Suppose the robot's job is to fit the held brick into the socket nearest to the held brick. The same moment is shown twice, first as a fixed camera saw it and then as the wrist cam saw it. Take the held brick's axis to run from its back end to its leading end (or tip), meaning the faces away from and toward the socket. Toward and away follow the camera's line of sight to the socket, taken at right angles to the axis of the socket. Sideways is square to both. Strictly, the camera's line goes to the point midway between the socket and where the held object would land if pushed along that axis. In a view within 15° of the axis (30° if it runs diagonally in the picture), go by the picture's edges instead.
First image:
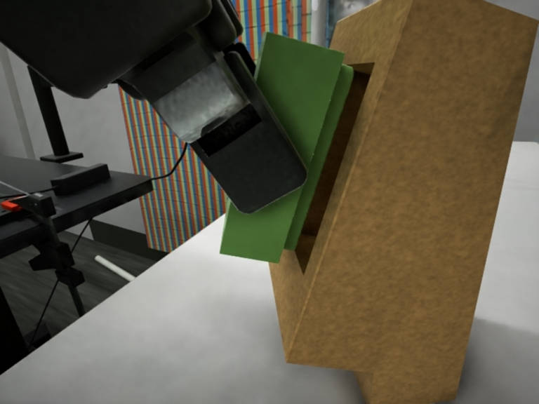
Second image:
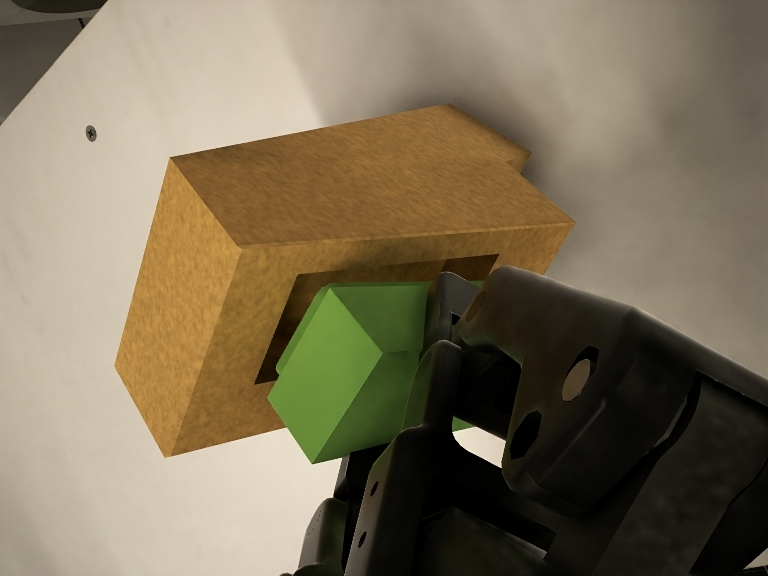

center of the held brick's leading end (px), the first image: (313, 158)
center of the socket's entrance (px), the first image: (321, 166)
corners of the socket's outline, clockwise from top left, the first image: (337, 65), (375, 62), (303, 276), (288, 231)
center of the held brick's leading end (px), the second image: (388, 322)
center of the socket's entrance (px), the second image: (384, 315)
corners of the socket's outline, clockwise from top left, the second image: (297, 274), (499, 253), (448, 345), (253, 385)
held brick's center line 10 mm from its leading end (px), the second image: (412, 351)
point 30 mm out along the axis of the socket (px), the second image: (458, 401)
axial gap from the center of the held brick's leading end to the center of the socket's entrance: 3.6 mm
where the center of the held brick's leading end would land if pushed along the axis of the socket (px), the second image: (379, 312)
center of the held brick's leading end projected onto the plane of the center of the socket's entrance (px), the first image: (324, 161)

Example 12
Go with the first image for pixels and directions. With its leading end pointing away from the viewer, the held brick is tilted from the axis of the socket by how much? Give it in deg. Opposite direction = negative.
-2

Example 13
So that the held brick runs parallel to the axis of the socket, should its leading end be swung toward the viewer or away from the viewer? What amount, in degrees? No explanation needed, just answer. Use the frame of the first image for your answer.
2° away

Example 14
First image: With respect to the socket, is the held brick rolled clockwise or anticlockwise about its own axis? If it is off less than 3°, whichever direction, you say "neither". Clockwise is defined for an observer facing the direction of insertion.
clockwise

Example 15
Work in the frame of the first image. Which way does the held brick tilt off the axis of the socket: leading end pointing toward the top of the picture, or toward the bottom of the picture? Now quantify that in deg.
1° up

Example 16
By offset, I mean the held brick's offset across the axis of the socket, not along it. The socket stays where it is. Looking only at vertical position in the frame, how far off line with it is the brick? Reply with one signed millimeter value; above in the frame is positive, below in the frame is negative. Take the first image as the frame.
+1.9 mm

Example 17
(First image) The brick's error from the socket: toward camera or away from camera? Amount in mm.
Toward camera, 1.5 mm.

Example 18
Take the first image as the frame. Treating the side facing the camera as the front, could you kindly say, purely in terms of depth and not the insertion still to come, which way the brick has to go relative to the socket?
Toward the back
